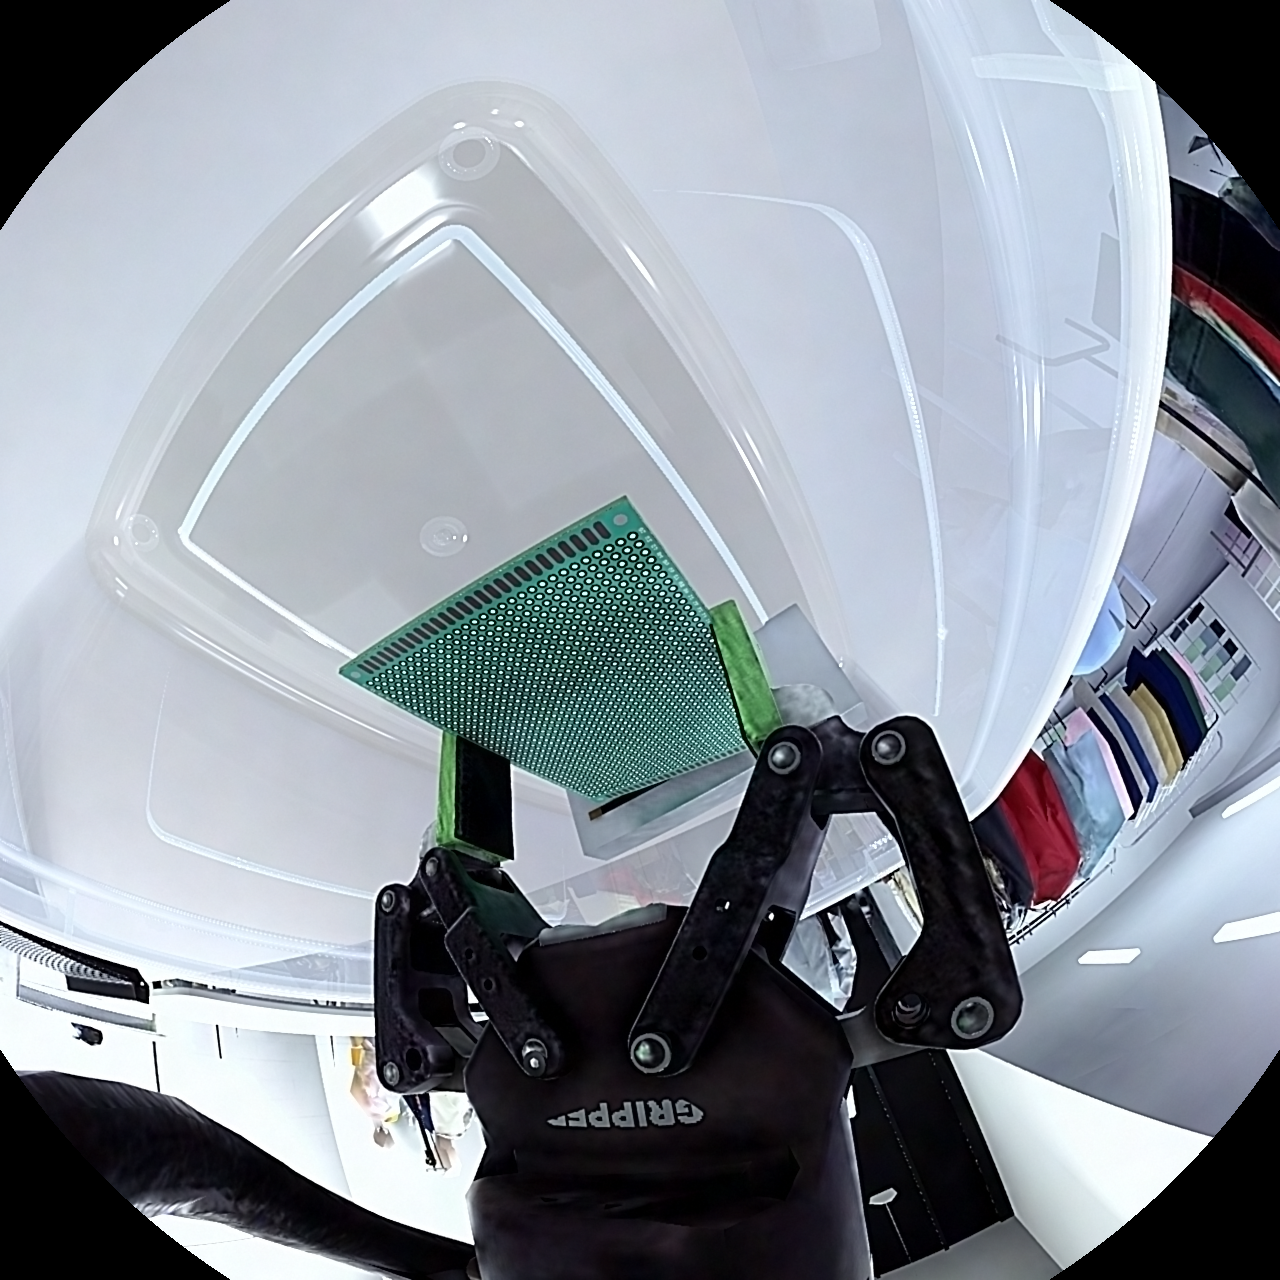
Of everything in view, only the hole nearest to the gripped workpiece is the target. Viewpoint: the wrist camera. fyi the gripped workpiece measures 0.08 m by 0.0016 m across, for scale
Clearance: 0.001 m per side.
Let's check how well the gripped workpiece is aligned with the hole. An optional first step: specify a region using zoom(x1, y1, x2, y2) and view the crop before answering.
zoom(340, 510, 890, 1060)
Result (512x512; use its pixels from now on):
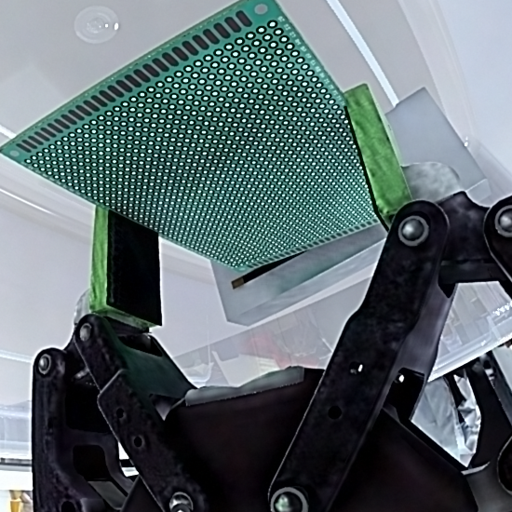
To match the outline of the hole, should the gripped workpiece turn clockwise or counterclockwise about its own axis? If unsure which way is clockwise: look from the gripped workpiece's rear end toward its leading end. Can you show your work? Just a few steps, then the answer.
Across its leading end, its midline runs from [240, 271] to [418, 205]
Matched to the hole, that would run from [243, 284] to [412, 192]
So it's rolled about 9° clockwise
Final answer: Counterclockwise
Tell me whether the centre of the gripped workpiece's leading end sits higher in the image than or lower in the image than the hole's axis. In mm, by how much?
5.3 mm lower
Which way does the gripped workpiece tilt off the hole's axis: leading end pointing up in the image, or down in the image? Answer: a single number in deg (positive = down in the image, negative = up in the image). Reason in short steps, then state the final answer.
Leading end at [324, 241]
50 mm back along its center line: [263, 198]
If it were straight, that would be at [261, 200]
The difference has a component of 0.9 px up in the image
At about 2.91 px/mm, that's 0.9 / 2.91 = 0.3 mm
Its rear end leans asin(0.3 / 50) = 0° that way
Final answer: 0
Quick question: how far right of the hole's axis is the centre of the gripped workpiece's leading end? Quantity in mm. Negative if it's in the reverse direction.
5.7
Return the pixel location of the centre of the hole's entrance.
[321, 238]
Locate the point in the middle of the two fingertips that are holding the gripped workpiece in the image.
[231, 142]
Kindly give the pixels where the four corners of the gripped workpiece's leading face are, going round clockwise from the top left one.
[239, 269], [417, 203], [418, 207], [240, 273]
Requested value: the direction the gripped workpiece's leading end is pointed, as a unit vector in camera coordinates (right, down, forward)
[0.46, 0.47, 0.75]
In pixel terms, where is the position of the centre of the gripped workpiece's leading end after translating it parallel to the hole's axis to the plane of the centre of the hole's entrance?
[334, 247]
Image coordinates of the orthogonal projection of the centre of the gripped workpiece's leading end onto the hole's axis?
[311, 231]
